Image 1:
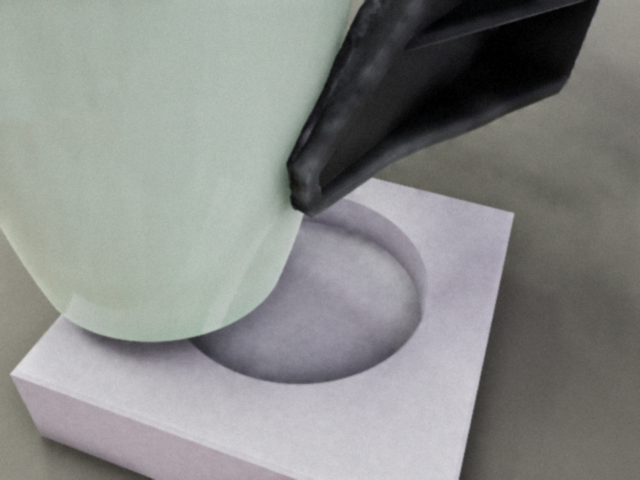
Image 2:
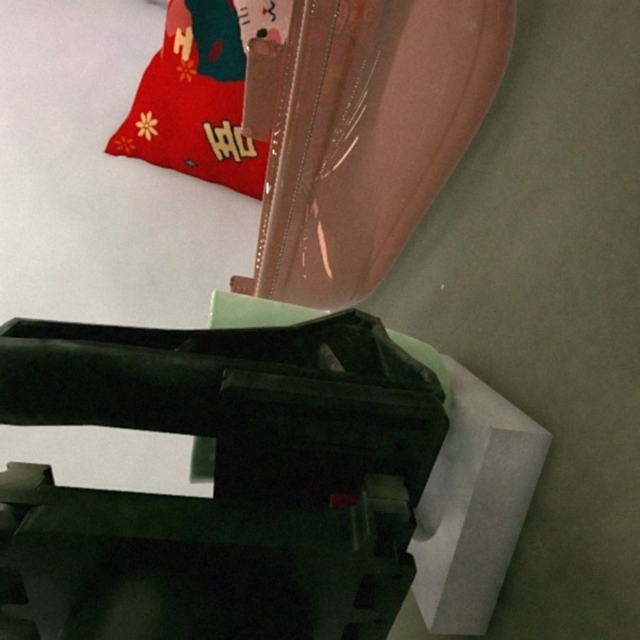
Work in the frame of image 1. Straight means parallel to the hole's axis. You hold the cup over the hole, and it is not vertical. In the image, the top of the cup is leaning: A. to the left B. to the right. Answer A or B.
B
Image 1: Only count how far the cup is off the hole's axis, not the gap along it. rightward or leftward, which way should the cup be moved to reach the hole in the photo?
rightward
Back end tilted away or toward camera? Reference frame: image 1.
away
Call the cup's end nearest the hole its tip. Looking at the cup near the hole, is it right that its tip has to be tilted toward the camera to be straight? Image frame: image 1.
No
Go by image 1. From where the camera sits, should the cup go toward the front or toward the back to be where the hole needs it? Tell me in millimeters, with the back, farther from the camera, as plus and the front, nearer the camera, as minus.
-6.3 mm
